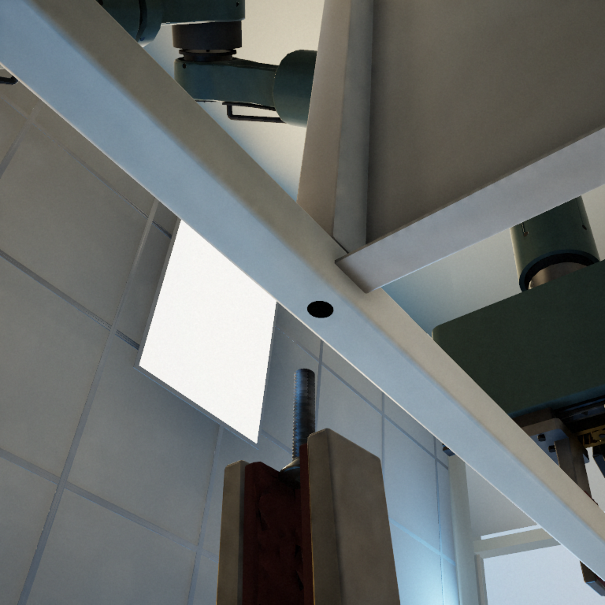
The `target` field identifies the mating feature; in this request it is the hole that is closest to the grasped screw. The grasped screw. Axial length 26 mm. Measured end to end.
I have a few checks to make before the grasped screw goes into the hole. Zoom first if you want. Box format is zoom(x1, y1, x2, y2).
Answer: zoom(190, 260, 430, 500)
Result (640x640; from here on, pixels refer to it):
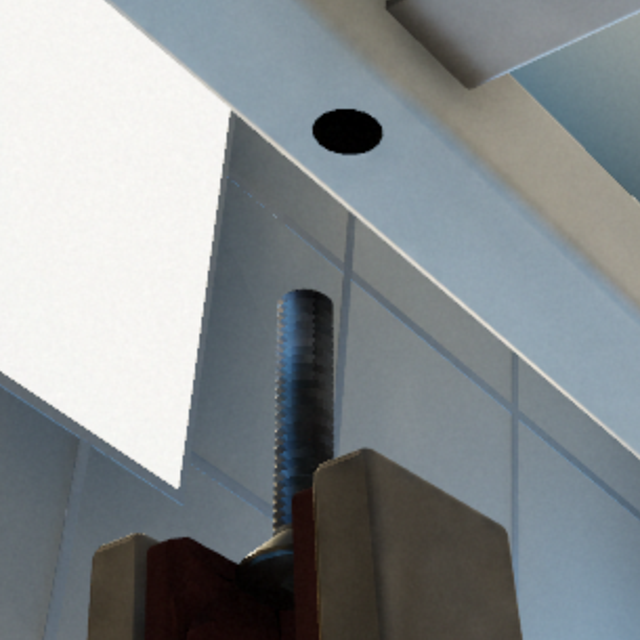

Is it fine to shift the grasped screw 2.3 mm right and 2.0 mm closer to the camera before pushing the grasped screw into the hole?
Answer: No. Tilt the grasped screw's back end 4° left, pivoting on its leading end. Then make that move, and guide it straight in.

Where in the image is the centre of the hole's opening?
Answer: (347, 131)

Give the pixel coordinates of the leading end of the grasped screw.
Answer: (305, 300)

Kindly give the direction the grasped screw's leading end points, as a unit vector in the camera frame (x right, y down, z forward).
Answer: [0.01, -0.76, 0.65]

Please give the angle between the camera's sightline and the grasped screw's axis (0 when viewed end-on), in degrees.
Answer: 55

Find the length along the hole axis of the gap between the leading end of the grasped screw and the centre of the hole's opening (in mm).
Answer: 17.4

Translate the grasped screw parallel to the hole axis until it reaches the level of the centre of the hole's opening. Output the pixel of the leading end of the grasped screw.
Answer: (321, 143)

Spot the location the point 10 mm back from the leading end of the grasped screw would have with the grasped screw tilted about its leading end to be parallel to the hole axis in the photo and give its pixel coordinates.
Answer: (294, 400)

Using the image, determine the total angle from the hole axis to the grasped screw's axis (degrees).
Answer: 5
